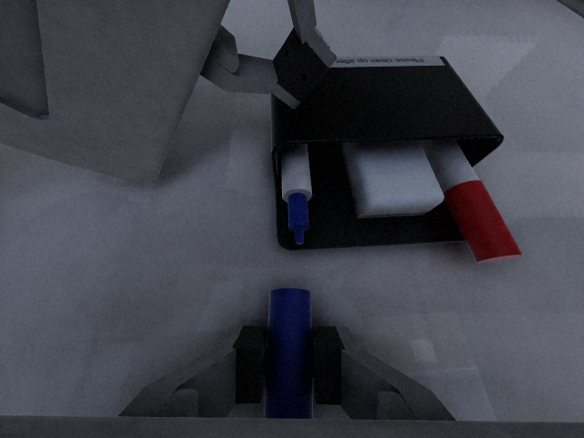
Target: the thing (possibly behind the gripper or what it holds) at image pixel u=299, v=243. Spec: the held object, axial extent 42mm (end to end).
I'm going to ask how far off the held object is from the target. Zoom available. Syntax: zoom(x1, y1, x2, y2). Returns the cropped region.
zoom(170, 220, 340, 390)
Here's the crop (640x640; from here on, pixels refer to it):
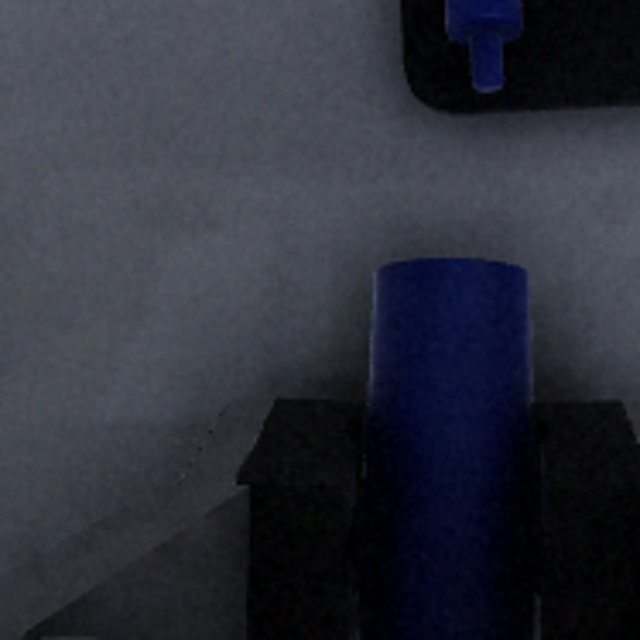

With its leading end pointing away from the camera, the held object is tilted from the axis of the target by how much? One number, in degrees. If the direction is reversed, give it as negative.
7

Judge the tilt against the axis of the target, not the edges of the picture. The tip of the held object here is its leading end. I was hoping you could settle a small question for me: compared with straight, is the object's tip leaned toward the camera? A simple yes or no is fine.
No
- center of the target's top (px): (488, 88)
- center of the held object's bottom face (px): (452, 275)
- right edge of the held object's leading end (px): (530, 275)
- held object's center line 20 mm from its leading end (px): (449, 472)
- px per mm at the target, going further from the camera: 2.3
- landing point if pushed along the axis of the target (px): (443, 89)
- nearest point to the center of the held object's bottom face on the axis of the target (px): (502, 273)
